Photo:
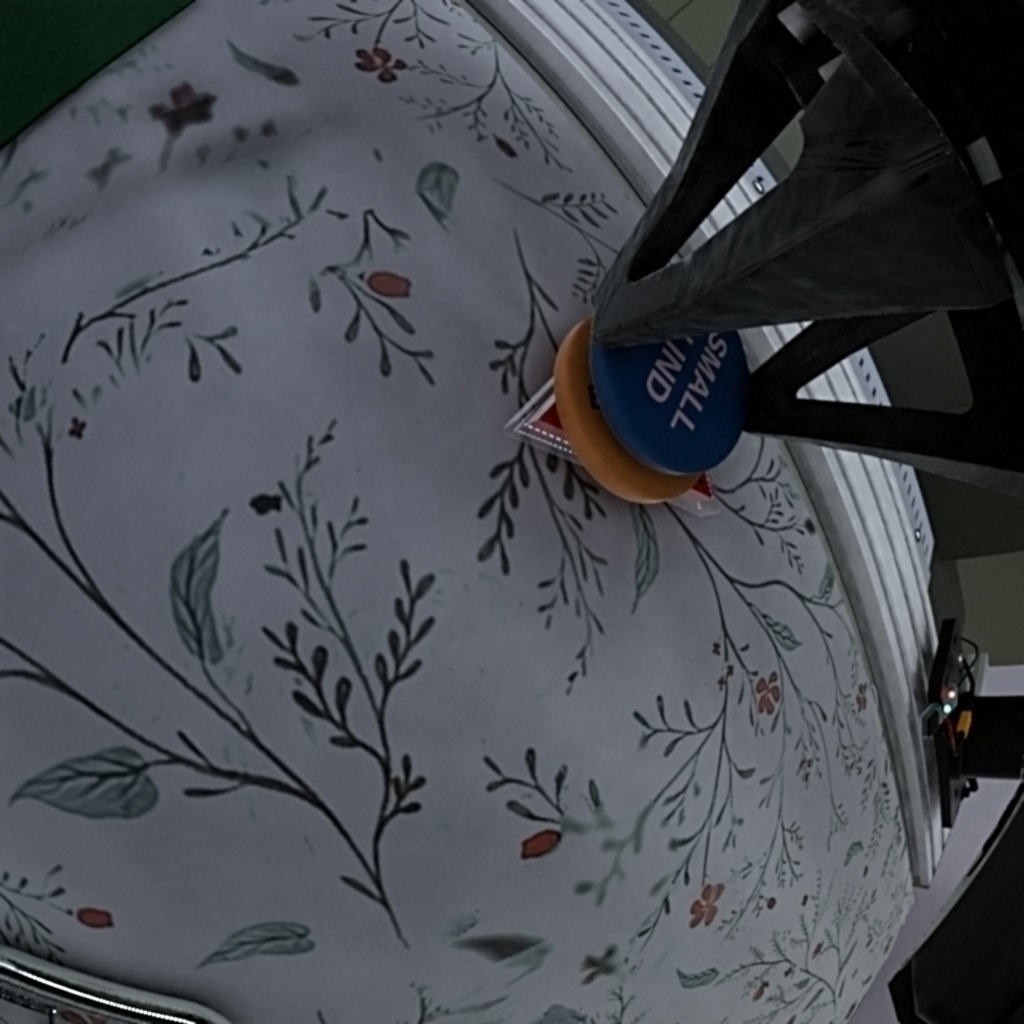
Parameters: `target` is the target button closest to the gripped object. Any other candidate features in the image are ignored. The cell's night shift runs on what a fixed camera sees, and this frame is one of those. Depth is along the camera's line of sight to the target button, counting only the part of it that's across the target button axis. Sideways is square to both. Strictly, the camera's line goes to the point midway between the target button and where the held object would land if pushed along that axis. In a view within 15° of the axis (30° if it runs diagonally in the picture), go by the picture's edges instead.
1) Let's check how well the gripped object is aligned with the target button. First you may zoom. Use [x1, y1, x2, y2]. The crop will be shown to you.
[480, 210, 890, 620]
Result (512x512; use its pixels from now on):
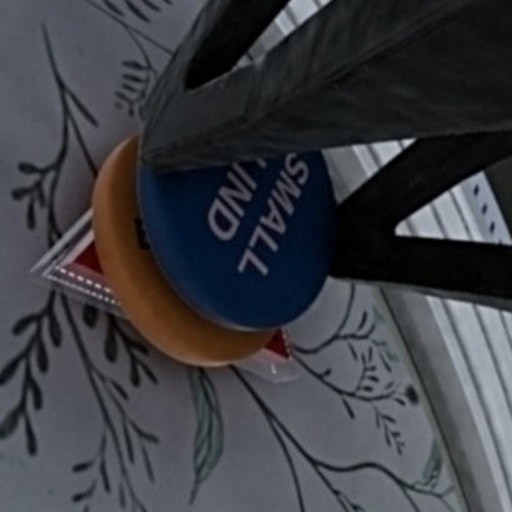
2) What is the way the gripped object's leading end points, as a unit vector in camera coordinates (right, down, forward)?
[-0.47, -0.05, 0.88]
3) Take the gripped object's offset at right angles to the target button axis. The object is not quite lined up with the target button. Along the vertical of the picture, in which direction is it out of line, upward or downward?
Upward
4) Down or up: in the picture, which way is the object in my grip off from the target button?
up
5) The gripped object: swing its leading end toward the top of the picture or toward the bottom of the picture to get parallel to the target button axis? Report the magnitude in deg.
down, 8.8°
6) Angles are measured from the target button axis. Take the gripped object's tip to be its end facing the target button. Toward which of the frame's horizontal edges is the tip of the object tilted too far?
Toward the top edge
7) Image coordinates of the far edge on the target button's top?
(274, 207)
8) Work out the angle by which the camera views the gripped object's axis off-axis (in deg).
46.9°
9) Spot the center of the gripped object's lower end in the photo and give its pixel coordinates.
(238, 201)
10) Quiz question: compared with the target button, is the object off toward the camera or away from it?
Away from it
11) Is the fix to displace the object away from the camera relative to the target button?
No
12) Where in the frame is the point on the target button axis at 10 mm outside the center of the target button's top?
(248, 221)
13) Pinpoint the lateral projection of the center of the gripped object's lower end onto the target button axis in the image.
(237, 225)
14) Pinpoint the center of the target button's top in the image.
(210, 237)
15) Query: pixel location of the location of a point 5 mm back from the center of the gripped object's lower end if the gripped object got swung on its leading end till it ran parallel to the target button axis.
(257, 192)
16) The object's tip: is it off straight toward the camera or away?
Away, by 7.1°.
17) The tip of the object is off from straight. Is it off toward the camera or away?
away
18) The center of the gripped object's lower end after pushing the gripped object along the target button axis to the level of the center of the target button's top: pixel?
(212, 213)
